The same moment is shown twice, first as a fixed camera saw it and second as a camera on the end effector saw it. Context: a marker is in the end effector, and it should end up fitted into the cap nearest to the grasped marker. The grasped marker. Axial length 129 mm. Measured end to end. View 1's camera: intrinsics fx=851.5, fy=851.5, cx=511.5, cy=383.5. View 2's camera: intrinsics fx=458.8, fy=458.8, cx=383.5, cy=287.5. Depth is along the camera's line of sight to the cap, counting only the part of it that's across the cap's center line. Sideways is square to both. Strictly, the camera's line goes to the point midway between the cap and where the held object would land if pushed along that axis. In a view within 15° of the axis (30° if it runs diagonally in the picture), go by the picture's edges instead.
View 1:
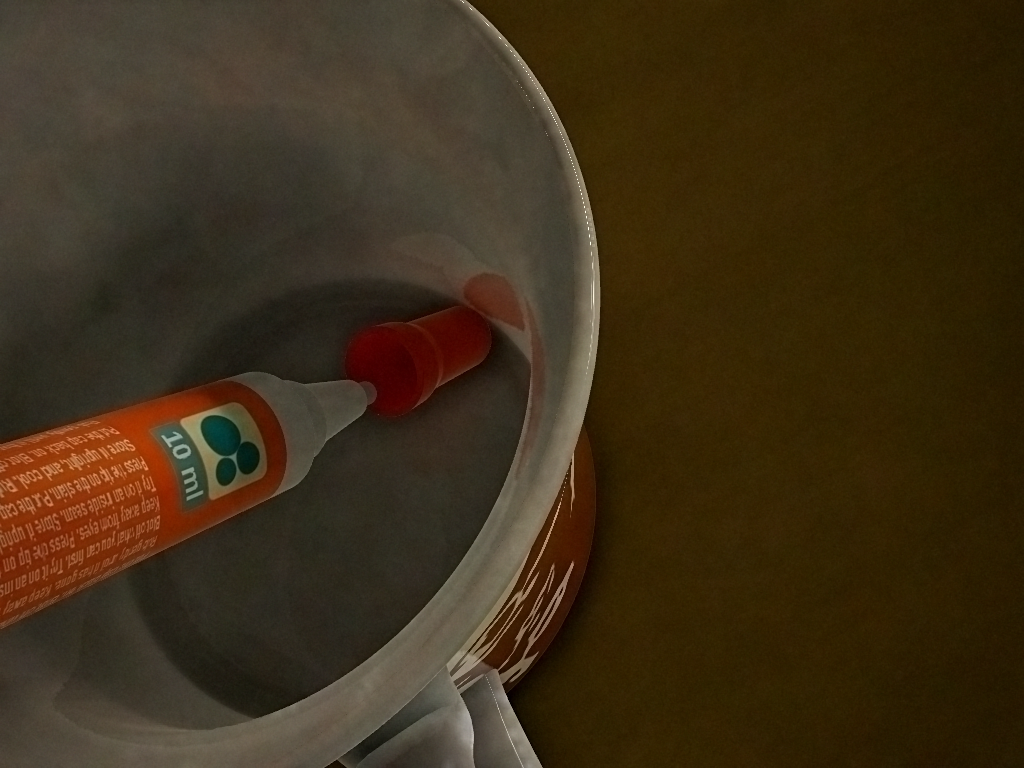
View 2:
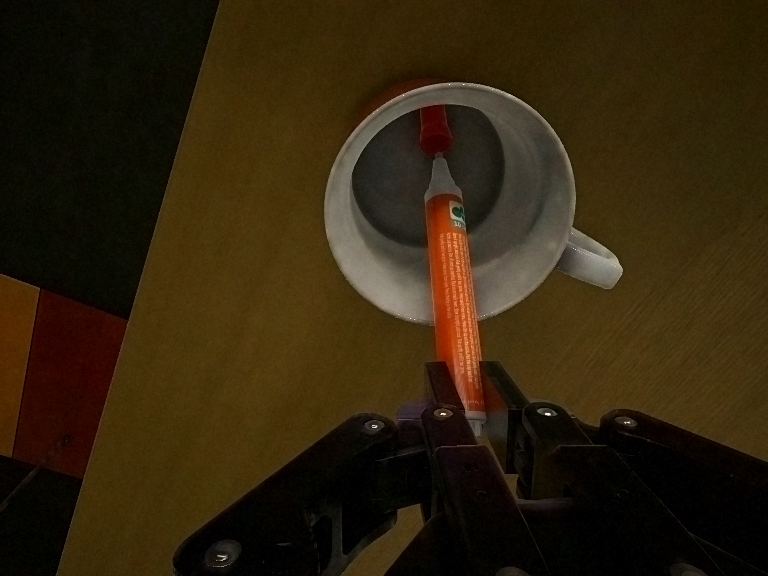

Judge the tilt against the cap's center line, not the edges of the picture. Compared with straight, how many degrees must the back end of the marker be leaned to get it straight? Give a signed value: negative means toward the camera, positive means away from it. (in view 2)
+4°
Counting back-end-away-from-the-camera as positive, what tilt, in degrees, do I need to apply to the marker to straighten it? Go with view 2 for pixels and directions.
4 degrees
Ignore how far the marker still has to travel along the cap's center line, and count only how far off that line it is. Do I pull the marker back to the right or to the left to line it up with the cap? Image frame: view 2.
left
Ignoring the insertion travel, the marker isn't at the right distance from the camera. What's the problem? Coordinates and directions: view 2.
It's too far from the camera.
